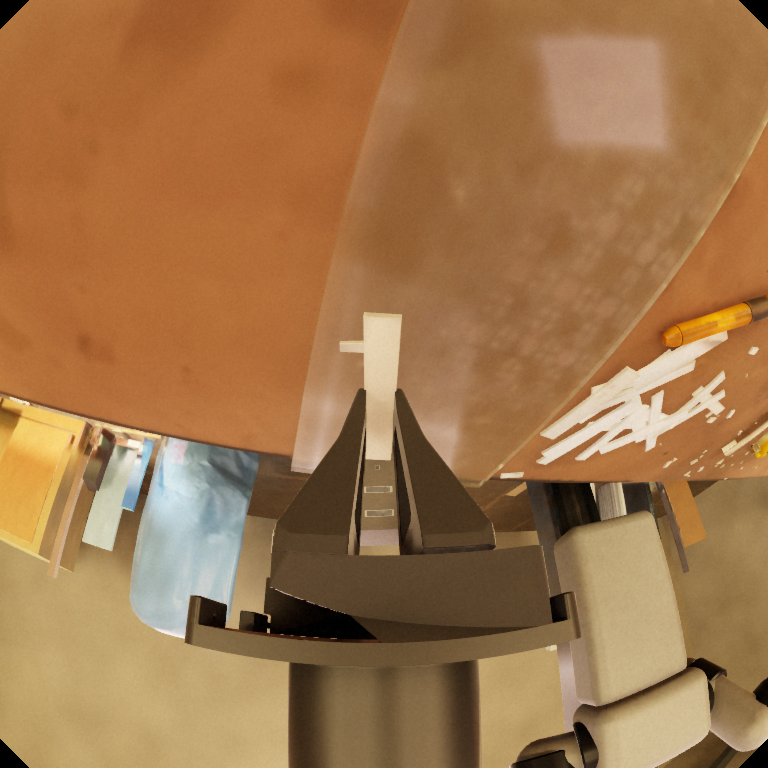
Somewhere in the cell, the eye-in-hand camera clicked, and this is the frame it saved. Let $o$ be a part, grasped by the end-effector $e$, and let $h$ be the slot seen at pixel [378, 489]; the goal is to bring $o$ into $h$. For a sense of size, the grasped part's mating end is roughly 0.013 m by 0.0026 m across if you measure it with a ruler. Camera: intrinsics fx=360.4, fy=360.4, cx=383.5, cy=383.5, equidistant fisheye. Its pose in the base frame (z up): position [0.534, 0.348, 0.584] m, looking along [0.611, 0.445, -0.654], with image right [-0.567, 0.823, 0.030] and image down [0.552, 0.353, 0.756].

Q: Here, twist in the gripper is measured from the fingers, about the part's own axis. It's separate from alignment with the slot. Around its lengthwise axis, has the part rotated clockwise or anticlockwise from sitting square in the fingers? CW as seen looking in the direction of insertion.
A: Clockwise
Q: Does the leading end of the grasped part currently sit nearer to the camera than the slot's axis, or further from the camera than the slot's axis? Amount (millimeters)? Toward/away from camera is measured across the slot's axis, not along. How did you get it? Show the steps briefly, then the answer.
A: Leading end at x=378, y=458, slot at x=378, y=489
Gap along the axis ≈ 26.1 mm
Pushed straight in, it lands at x=378, y=480
Its miss has a component of 9.5 px further from the camera
Scale that way ≈ 1.58 px/mm
Offset = 9.5 / 1.58 = 6.0 mm
=> 6.0 mm further
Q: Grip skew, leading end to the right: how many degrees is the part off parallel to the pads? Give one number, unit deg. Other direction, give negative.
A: 1
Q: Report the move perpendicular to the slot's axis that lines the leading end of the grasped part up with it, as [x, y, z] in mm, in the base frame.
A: [0.1, -0.2, 6.0]
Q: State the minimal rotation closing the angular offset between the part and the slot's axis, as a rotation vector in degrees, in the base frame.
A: [-3, 4, 1]
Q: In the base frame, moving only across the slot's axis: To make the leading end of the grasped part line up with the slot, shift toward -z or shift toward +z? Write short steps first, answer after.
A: Move to the right ≈ -0.1 mm, along [-0.56, 0.83, 0.02]
Move further from the camera ≈ -6.0 mm, along [-0.01, 0.02, -1.00]
z: -0.1 × 0.02 + -6.0 × -1.0 = 6.0 mm
=> +z
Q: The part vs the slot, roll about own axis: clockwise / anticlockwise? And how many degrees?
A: 6° clockwise
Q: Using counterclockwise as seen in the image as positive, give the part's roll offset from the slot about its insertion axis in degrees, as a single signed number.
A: -6
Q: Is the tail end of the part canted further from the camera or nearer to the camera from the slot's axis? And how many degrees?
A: 5° further
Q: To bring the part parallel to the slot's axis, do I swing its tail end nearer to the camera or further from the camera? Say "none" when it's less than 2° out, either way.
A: Nearer
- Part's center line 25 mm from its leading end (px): x=378, y=427
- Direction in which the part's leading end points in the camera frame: [-0.02, 0.72, 0.70]
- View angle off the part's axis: 34°
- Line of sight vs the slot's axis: 24°
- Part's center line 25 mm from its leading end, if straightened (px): x=378, y=431
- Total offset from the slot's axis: 6.0 mm
